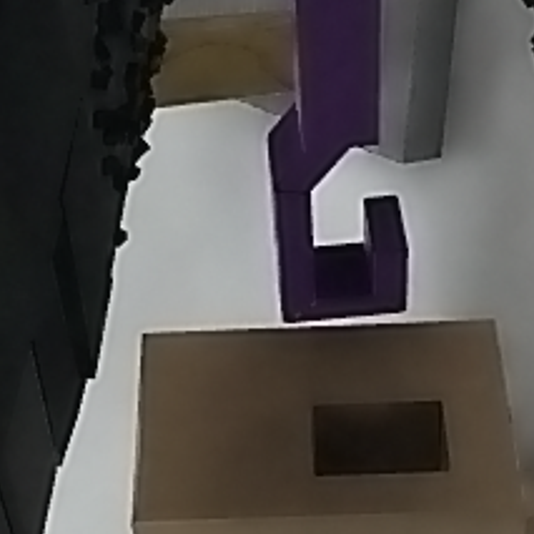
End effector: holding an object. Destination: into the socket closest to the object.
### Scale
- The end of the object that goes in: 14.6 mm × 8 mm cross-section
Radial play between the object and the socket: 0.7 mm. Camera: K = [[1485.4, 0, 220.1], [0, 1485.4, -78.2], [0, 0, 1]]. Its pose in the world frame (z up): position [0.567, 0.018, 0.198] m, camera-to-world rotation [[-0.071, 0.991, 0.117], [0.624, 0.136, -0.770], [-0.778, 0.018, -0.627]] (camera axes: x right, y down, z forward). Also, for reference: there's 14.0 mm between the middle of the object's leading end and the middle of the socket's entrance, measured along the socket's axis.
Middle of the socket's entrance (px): (378, 437)
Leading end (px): (340, 290)
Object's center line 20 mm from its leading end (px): (338, 183)
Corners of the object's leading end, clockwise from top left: (276, 268), (396, 257), (407, 313), (282, 325)
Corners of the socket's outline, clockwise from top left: (310, 405), (442, 400), (450, 471), (313, 476)
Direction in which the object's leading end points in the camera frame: [0.07, 0.75, 0.66]
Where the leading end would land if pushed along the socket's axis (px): (343, 359)
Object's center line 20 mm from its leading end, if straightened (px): (336, 179)
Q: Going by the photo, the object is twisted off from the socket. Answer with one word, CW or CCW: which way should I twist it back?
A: CW
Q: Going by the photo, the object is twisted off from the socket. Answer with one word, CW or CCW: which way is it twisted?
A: CCW
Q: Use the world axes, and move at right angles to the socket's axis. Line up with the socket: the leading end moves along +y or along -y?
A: +y
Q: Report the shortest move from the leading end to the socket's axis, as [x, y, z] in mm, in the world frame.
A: [5.4, 9.7, 2.8]
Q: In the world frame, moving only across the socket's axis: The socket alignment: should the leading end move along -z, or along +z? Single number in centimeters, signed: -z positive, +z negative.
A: -0.28
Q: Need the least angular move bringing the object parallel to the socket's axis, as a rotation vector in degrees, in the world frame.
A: [0, -1, 1]
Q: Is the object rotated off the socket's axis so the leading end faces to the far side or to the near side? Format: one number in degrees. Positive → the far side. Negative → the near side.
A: 1
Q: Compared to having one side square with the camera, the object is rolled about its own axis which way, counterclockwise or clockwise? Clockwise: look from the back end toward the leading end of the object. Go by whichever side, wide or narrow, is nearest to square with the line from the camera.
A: Counterclockwise
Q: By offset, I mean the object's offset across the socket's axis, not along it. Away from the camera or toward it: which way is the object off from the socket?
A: away
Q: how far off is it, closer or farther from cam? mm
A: farther, 10.8 mm
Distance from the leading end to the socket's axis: 1.15 cm
